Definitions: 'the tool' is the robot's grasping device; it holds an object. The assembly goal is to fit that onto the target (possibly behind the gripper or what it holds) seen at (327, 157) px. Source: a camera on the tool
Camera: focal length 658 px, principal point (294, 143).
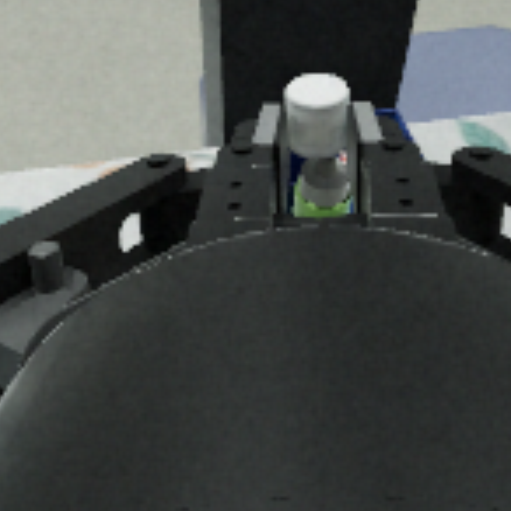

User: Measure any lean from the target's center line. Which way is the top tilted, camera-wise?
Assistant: Away from the camera.
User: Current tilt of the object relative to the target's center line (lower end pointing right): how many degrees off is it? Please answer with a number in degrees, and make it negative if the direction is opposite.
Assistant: 5.7
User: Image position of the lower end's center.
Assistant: (317, 141)
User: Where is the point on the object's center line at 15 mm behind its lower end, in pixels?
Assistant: (317, 98)
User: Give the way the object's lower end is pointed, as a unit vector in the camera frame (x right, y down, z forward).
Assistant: [0.04, 0.82, 0.57]
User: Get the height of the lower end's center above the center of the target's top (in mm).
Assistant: 4.3 mm
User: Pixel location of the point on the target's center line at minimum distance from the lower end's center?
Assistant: (328, 146)
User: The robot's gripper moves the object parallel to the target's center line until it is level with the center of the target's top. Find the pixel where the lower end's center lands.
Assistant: (316, 152)
